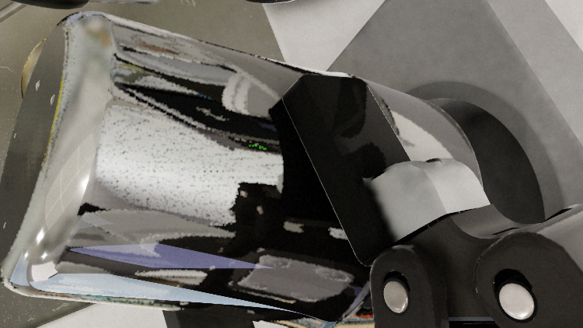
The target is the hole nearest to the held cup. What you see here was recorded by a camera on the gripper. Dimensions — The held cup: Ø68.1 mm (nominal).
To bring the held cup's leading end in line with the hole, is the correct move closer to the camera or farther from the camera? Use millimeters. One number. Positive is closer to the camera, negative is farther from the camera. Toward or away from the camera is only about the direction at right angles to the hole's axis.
+2.5
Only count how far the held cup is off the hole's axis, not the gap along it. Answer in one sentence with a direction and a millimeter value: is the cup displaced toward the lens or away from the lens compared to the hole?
It is displaced 2.5 mm away from the lens.
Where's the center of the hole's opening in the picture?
(436, 214)
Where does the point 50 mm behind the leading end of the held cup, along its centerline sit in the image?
(237, 180)
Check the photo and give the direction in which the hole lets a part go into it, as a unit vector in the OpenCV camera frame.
[0.83, 0.08, 0.55]
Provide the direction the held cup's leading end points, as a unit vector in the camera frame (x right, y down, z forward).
[0.81, 0.25, 0.54]
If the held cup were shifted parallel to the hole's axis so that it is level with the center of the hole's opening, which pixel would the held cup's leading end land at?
(429, 208)
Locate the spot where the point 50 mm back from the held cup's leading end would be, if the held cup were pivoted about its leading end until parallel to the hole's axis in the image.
(232, 214)
